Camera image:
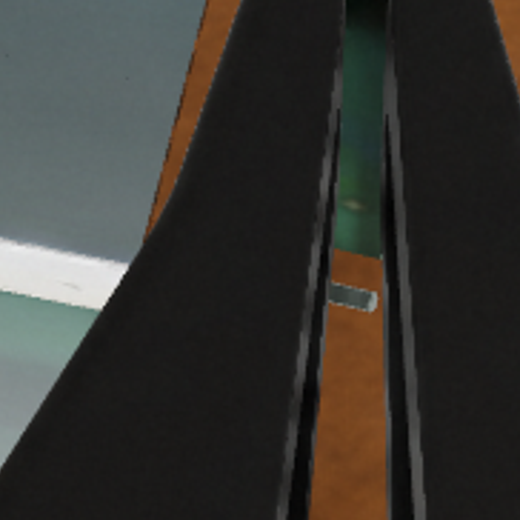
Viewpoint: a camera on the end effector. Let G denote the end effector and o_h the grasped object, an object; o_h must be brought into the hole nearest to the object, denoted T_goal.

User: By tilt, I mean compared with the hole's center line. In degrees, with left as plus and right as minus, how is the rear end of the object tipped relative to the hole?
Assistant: +6°
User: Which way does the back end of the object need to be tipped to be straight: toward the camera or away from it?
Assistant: The back end needs to be tipped toward the camera.
